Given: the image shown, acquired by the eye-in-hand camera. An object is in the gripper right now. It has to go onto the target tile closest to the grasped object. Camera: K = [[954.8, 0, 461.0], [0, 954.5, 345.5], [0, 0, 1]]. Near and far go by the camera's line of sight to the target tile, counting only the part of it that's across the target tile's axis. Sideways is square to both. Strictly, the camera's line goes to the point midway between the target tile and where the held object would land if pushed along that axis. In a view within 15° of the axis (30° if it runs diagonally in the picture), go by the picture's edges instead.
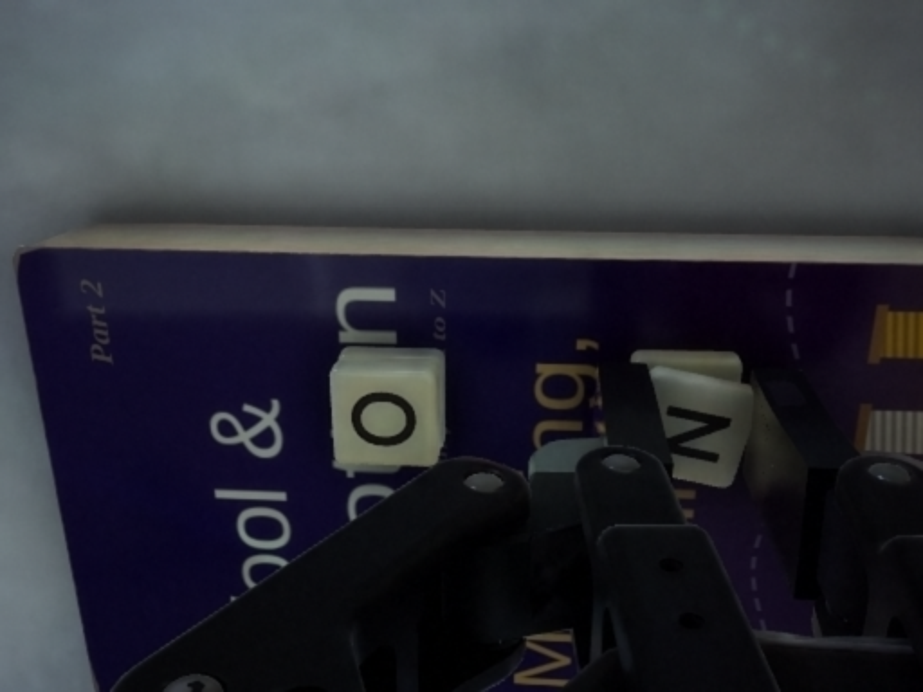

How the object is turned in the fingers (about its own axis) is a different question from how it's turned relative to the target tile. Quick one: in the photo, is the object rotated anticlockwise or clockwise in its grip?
It's rotated clockwise in its grip.
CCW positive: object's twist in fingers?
-11°
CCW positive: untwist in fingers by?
+11°
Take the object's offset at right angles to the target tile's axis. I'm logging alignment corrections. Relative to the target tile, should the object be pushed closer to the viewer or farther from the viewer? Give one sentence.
It should be pushed closer to the viewer.
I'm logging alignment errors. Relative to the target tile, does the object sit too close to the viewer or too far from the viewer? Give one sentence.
It sits too far from the viewer.
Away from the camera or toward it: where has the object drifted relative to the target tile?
Away from it
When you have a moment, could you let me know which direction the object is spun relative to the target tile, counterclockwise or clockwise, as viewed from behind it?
Clockwise
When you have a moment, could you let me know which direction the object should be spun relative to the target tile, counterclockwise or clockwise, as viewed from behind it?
Counterclockwise
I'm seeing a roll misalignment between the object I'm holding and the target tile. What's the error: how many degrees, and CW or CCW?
11° CW
